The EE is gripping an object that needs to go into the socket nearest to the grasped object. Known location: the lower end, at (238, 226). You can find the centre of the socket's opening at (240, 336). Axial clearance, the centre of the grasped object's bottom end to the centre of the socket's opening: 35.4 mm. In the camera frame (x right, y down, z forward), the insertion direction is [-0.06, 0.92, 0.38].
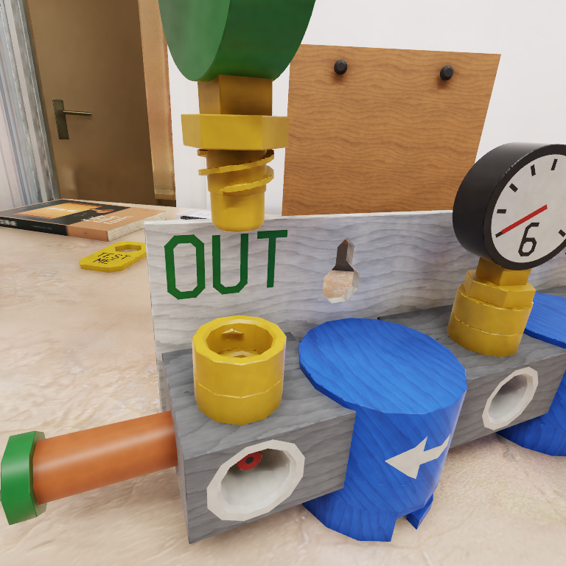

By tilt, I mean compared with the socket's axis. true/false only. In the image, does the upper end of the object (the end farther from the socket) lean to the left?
true

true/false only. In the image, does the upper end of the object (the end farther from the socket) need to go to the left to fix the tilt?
false

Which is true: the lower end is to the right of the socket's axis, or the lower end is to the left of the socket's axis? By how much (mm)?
0.8 mm left

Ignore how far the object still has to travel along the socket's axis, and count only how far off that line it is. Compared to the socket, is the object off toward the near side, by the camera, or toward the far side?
Toward the far side, 2.1 mm.

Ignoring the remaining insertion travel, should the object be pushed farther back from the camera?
No.

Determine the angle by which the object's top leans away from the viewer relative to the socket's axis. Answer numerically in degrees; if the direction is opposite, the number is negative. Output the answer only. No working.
-1.1
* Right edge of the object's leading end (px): (263, 226)
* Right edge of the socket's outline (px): (274, 336)
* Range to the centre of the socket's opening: 11.9 cm
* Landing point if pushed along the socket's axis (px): (237, 333)
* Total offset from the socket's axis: 2.3 mm
